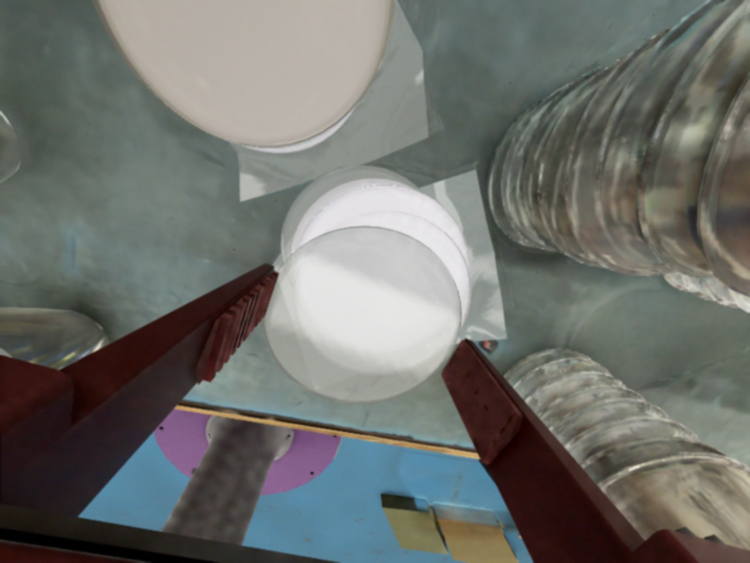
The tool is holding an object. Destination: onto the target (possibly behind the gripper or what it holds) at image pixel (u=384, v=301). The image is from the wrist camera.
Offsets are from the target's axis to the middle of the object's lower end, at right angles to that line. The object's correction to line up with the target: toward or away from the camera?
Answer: Toward

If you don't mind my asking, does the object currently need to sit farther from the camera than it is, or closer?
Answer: closer

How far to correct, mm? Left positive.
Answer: -11.1 mm

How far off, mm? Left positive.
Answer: 11.1 mm
